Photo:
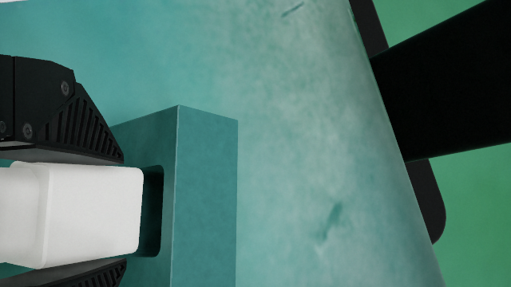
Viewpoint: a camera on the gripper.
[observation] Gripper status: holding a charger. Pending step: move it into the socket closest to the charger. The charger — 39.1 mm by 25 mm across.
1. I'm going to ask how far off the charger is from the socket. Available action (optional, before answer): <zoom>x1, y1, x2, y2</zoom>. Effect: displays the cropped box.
<zoom>0, 17, 270, 287</zoom>
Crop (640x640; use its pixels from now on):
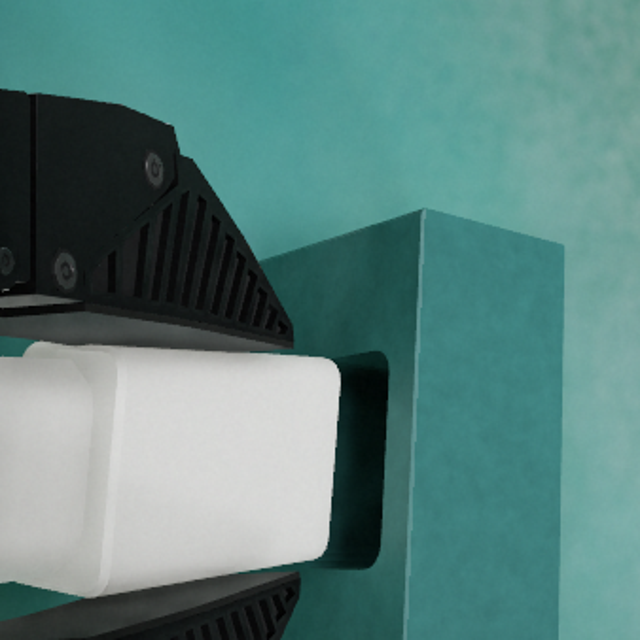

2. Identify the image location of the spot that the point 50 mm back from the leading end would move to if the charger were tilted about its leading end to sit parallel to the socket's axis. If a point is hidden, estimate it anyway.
(23, 434)

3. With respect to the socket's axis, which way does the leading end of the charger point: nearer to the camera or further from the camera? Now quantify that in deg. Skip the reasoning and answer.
further, 17.4°

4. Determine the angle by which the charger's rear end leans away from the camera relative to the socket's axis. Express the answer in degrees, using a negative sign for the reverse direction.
-17.4

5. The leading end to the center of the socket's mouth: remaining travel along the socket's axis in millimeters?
5.6 mm

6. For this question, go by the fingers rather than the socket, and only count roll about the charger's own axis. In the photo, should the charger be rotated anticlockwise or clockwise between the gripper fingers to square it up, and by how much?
It should be rotated 7.8° anticlockwise between the fingers.

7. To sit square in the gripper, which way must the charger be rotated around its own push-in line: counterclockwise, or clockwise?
It must be rotated counterclockwise, by 7.8 degrees.

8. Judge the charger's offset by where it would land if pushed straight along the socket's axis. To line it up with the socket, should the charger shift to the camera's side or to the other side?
the camera's side

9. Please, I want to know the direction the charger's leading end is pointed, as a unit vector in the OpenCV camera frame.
[0.45, 0.08, 0.89]

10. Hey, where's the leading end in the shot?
(288, 454)

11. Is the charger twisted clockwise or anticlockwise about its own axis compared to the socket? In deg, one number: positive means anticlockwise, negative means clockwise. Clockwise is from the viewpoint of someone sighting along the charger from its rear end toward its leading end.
-7.9

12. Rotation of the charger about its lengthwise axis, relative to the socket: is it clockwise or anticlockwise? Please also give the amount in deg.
clockwise, 7.9°

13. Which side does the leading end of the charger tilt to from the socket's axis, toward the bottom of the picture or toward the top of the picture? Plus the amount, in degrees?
up, 5.0°

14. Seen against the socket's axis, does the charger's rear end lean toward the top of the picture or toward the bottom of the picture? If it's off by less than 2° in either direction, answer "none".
down

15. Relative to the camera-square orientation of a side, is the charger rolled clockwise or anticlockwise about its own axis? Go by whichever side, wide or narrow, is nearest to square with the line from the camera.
clockwise

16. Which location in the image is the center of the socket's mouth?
(343, 460)

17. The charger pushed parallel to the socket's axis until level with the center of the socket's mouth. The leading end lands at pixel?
(313, 456)

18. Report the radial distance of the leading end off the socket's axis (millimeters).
11.0 mm
